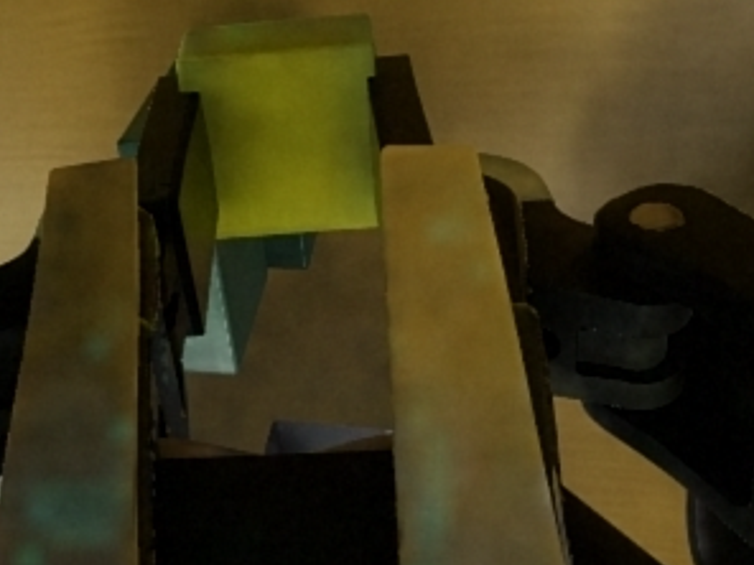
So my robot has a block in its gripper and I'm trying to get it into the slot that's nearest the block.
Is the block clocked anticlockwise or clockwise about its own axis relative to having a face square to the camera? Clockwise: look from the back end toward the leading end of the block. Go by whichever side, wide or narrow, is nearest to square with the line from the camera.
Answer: clockwise
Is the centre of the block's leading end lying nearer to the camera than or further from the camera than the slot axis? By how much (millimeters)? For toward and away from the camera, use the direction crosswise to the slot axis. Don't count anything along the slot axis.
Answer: 3 mm nearer
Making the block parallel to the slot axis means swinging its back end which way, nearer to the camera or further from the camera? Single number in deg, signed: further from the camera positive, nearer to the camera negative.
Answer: -1
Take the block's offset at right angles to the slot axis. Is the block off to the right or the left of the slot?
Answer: It's off to the left.
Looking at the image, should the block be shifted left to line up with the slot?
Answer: No
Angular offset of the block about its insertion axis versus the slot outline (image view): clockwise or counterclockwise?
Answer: counterclockwise
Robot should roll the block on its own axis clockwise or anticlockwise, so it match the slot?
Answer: clockwise
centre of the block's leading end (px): (294, 216)
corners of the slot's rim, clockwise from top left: (273, 418), (433, 434), (426, 499), (256, 478)
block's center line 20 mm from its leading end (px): (282, 109)
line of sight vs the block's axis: 56°
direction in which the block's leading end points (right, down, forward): [0.14, 0.87, 0.48]
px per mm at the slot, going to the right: 5.1
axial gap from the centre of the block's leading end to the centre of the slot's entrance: 61 mm
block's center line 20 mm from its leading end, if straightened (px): (279, 110)
